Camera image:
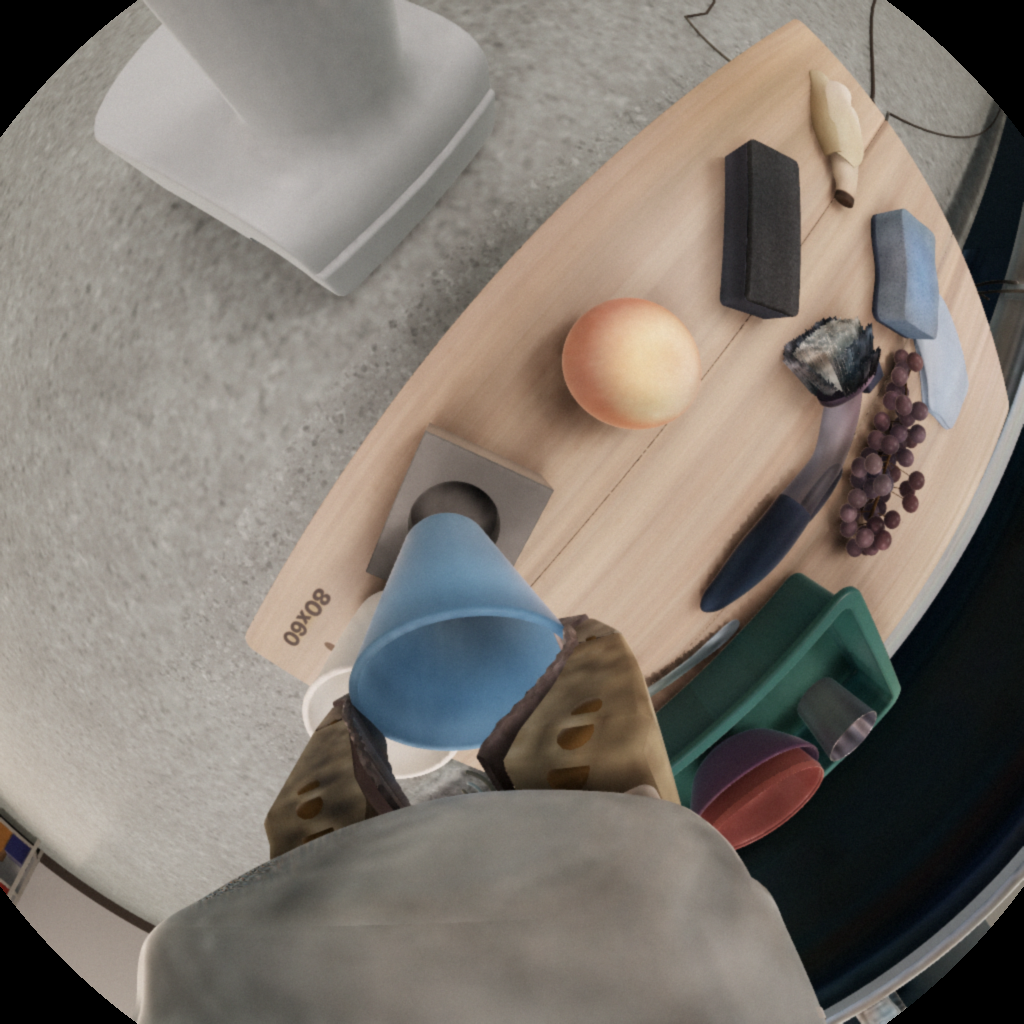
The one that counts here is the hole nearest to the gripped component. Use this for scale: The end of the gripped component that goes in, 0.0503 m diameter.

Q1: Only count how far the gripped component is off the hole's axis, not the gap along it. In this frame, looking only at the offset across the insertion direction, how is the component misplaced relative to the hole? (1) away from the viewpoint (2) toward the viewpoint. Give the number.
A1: 1

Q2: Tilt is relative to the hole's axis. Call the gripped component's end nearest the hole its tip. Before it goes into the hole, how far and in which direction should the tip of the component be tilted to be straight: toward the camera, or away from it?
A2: 13° away from the camera

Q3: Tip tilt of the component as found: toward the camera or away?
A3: As found, the tip is tilted 13° toward the camera.

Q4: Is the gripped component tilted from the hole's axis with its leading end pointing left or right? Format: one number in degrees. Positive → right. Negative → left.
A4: -6

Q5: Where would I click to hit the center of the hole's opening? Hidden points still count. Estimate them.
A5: (454, 526)

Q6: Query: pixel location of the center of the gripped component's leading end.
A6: (445, 546)

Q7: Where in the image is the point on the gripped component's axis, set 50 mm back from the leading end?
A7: (455, 614)

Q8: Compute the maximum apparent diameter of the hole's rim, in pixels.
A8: 92 px

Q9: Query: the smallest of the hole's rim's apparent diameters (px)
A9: 87 px

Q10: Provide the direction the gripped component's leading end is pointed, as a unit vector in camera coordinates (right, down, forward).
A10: [-0.21, -0.51, 0.84]

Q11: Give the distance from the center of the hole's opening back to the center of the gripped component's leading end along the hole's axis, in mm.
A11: 18 mm

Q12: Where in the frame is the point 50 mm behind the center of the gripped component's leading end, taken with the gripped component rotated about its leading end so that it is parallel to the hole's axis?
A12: (443, 592)

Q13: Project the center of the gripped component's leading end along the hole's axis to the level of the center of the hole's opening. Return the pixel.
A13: (445, 533)
